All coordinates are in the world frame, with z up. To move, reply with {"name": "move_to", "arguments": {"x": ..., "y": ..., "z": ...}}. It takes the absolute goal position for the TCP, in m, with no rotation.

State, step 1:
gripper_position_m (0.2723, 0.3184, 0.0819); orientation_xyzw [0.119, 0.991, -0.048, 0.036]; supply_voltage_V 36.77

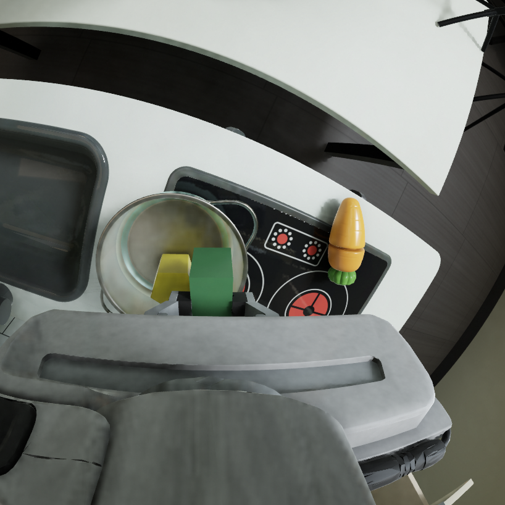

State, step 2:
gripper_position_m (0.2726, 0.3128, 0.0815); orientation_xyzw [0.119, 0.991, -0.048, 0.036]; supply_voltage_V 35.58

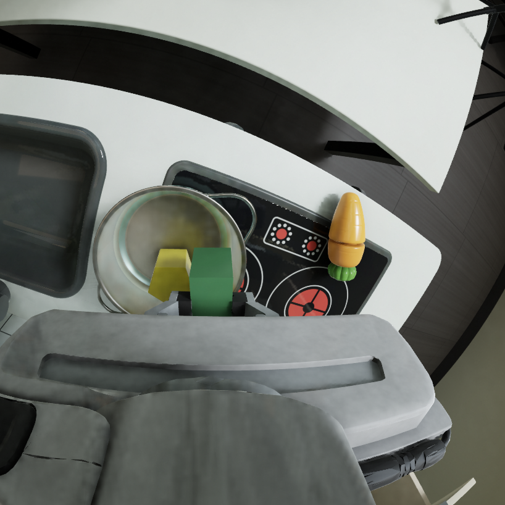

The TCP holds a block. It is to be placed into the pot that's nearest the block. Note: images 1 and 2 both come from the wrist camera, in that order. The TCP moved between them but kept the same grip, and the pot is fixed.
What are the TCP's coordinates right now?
(0.2726, 0.3128, 0.0815)
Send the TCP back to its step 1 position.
{"name": "move_to", "arguments": {"x": 0.2723, "y": 0.3184, "z": 0.0819}}
